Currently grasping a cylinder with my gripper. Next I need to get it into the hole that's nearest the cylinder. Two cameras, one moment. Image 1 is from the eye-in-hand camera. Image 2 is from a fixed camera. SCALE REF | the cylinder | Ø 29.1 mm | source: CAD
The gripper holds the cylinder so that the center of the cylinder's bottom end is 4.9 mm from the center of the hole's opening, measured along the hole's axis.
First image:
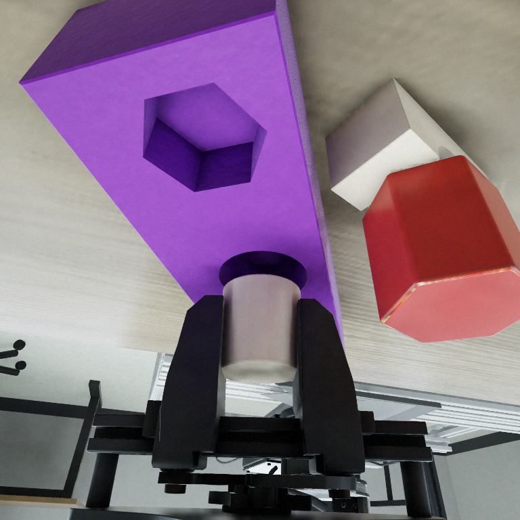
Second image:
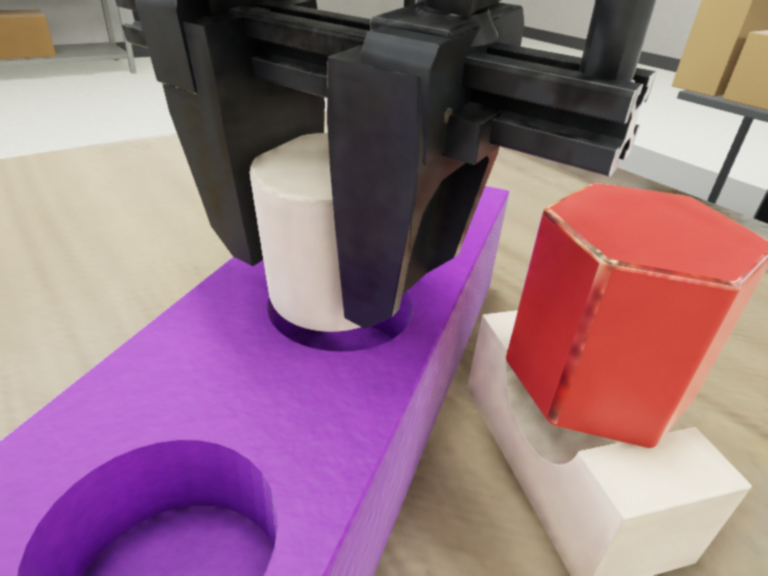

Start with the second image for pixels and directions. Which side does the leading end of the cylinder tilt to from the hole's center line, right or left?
right

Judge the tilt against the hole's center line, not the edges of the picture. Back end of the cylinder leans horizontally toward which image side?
Left

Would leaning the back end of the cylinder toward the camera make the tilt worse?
Yes

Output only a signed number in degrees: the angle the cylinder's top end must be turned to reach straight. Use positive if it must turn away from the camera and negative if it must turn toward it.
5

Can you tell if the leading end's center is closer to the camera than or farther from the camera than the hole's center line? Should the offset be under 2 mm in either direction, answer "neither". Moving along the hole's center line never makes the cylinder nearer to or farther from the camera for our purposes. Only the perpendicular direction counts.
neither

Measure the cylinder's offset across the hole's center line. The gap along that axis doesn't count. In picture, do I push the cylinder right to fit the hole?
Yes

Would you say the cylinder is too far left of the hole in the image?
Yes

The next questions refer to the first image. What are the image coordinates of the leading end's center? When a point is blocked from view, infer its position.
(261, 291)

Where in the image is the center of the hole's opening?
(262, 278)

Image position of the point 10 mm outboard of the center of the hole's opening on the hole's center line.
(262, 300)

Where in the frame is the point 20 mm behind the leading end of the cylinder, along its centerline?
(260, 343)

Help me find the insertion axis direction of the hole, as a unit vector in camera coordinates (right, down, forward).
[0.03, -0.80, 0.59]

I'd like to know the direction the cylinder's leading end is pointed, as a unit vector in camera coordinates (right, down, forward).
[0.02, -0.86, 0.52]

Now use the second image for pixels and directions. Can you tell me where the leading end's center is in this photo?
(335, 288)

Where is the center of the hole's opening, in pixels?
(341, 303)

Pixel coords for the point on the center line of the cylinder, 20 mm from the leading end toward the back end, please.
(330, 211)

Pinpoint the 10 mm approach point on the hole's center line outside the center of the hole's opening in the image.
(341, 266)

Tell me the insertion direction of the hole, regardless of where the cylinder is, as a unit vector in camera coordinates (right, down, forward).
[-0.06, 0.83, 0.56]

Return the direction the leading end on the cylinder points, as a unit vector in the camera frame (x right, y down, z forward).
[-0.01, 0.78, 0.63]

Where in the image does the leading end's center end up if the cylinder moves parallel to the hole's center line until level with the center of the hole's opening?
(334, 306)

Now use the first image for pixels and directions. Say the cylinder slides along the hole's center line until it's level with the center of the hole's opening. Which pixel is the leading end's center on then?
(262, 280)
